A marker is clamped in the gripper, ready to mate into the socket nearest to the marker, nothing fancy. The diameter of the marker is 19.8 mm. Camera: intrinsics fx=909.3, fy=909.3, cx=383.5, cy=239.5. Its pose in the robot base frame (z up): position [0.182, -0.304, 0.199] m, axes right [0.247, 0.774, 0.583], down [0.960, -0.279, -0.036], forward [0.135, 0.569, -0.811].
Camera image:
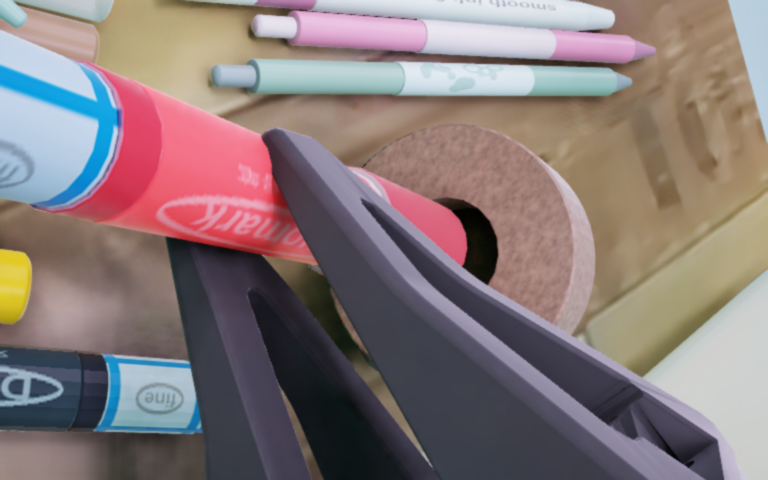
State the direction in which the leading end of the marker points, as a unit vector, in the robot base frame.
[0.33, 0.79, -0.53]
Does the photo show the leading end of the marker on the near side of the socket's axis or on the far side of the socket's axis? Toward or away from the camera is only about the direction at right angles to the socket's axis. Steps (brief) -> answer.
Leading end at (424, 247), socket at (443, 253)
Gap along the axis ≈ 2.3 mm
Pushed straight in, it lands at (428, 248)
Its miss has a component of 15.8 px to the far side
Scale that way ≈ 4.24 px/mm
Offset = 15.8 / 4.24 = 3.7 mm
=> far side
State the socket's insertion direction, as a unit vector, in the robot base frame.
[0.33, 0.79, -0.51]
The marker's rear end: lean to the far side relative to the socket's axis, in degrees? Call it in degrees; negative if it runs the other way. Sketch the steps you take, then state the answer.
Leading end at (424, 247)
50 mm back along its center line: (324, 216)
If it were straight, that would be at (319, 215)
The difference has a component of 4.6 px to the near side
At about 5.21 px/mm, that's 4.6 / 5.21 = 0.9 mm
Its rear end leans asin(0.9 / 50) = 1° that way, so its leading end points to the far side
=> -1
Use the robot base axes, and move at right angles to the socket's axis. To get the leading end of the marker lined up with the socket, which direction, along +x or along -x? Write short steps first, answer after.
Move toward the bottom of the picture ≈ 0.0 mm, along [0.85, -0.49, -0.21]
Move to the far side ≈ -3.7 mm, along [-0.42, -0.36, -0.83]
x: 0.0 × 0.85 + -3.7 × -0.42 = 1.6 mm
=> +x
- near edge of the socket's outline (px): (495, 269)
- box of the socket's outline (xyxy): [391, 198, 497, 309]
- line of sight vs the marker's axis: 21°
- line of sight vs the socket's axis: 21°
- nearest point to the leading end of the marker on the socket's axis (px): (440, 252)
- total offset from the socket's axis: 3.7 mm
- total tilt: 1°
